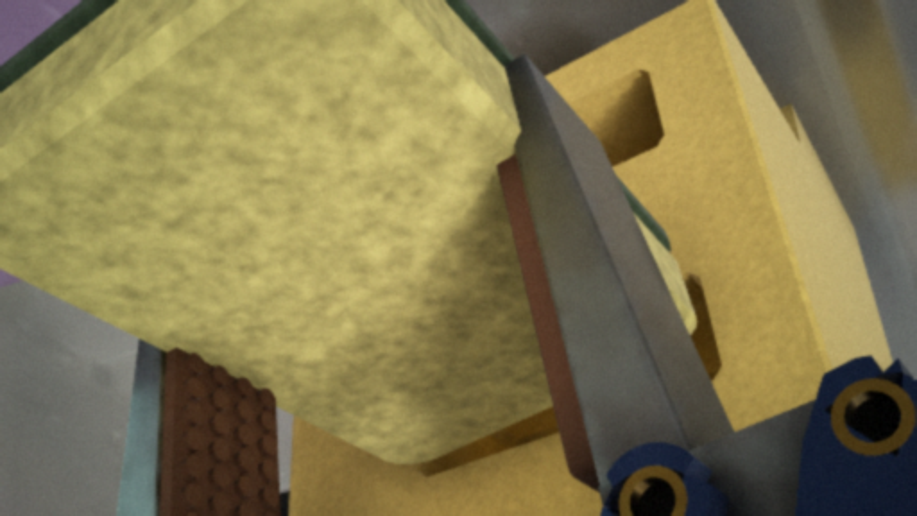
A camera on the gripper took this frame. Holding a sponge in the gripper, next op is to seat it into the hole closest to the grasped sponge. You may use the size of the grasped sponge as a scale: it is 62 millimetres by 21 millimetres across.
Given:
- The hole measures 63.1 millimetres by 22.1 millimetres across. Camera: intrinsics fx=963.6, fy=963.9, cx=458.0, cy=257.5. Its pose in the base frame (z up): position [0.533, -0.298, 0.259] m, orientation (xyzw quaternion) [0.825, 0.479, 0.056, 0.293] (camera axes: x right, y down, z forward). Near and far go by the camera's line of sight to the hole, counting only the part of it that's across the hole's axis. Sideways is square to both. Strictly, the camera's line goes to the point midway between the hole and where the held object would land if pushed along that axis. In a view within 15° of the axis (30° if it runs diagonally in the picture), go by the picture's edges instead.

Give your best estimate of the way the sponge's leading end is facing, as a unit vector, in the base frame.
[0.90, -0.01, -0.43]
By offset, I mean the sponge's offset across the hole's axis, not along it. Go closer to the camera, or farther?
Farther.
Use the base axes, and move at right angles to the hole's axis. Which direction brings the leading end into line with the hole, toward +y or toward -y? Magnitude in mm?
1.8 mm -y
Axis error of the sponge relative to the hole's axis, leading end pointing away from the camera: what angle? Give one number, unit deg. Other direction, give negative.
1
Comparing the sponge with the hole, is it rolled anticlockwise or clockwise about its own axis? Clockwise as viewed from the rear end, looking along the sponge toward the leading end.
anticlockwise
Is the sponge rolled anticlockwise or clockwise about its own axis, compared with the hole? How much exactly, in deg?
5° anticlockwise
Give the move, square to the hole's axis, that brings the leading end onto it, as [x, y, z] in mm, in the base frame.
[-0.5, -1.8, -1.1]
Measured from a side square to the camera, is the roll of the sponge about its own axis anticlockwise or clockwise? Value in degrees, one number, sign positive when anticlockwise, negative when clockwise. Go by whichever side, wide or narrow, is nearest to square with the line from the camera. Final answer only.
-34
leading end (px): (537, 363)
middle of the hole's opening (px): (551, 378)
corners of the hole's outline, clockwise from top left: (413, 379), (697, 267), (724, 376), (416, 480)
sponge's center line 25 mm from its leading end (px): (458, 304)
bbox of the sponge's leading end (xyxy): [404, 249, 698, 471]
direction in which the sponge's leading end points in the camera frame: [0.56, 0.45, 0.70]
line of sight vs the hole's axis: 38°
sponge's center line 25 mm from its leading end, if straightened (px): (458, 303)
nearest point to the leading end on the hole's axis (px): (527, 360)
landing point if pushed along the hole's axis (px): (561, 381)
